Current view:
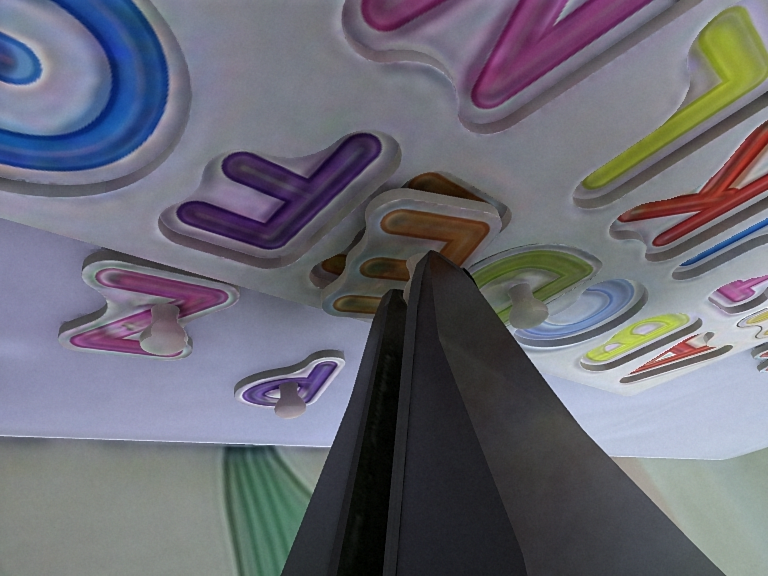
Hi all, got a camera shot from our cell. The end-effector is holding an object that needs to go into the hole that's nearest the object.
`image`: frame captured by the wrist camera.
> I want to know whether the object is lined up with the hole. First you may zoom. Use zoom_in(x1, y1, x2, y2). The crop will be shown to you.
zoom_in(130, 30, 550, 450)
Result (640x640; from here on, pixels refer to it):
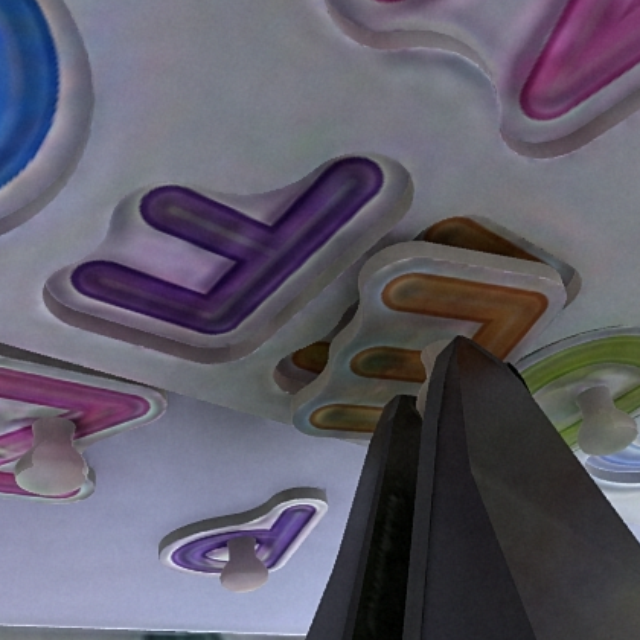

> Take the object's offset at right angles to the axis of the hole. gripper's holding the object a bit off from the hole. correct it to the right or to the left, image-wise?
to the right

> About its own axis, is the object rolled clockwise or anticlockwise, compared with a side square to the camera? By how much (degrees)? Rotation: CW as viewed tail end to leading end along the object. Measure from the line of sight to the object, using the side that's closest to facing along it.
Clockwise, 32 degrees

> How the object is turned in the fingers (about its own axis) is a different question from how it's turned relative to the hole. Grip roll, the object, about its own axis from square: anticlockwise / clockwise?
Anticlockwise

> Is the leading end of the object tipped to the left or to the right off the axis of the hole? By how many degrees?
0 degrees

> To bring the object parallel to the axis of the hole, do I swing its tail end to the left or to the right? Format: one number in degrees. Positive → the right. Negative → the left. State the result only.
0

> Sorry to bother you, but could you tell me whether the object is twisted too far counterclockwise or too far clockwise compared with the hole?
Counterclockwise
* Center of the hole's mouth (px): [423, 334]
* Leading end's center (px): [416, 350]
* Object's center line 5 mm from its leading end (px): [422, 377]
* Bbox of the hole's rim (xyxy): [276, 219, 580, 419]
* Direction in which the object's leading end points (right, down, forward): [-0.17, -0.83, 0.53]
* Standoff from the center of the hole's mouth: 2 mm
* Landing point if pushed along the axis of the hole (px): [413, 338]
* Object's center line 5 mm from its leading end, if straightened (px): [422, 377]
